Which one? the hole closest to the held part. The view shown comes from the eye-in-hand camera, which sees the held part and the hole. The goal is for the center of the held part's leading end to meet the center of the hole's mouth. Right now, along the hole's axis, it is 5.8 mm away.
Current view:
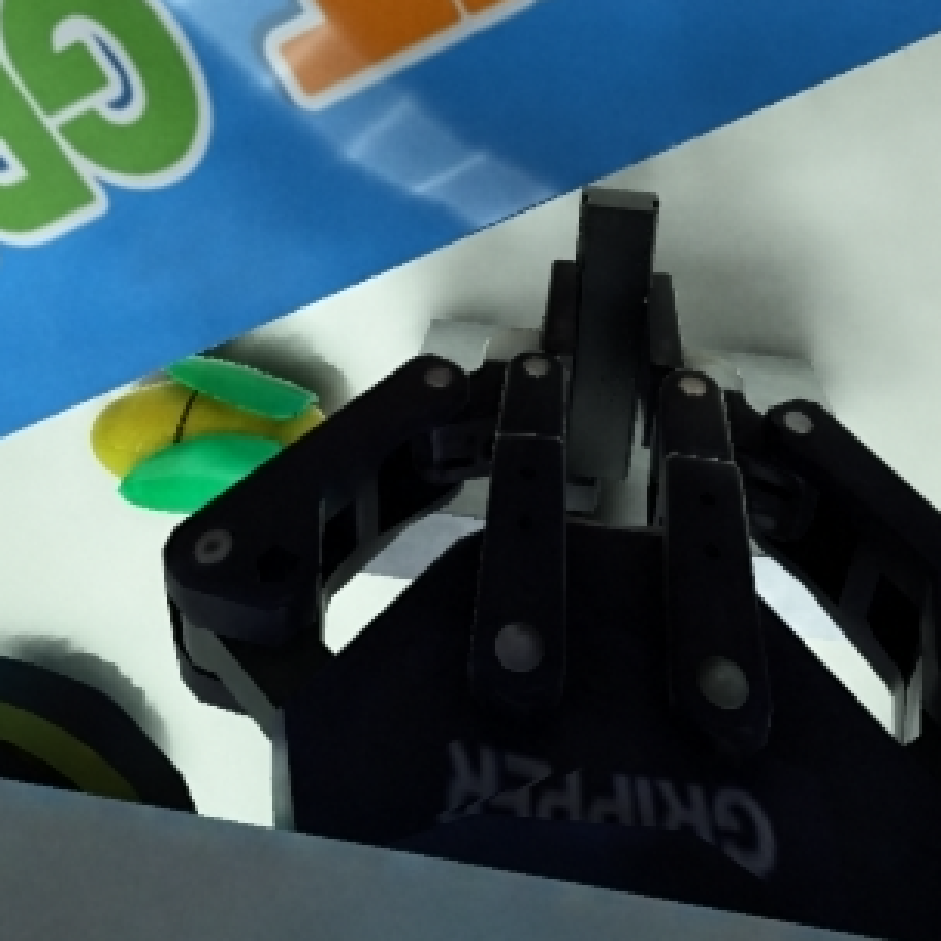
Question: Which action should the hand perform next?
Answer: Tilt the held part's back end 3 degrees nearer to the camera, pivoting on its leading end. Shift the held part 8.4 mm to the left and 2.4 mm nearer to the camera. Then slide it straight in.
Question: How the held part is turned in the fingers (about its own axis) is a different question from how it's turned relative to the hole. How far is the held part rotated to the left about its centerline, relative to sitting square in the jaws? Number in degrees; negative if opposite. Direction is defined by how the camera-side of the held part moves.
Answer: 1
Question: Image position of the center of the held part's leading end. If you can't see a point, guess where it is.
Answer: (592, 456)
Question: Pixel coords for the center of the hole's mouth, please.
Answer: (557, 476)
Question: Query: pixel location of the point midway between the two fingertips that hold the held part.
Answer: (607, 297)
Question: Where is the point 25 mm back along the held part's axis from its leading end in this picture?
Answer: (602, 365)
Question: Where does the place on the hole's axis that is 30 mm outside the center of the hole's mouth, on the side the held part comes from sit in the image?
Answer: (566, 371)
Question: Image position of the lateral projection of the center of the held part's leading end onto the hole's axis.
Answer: (558, 457)
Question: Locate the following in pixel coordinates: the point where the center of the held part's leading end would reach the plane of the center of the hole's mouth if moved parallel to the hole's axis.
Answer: (590, 475)
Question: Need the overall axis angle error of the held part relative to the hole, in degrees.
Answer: 3
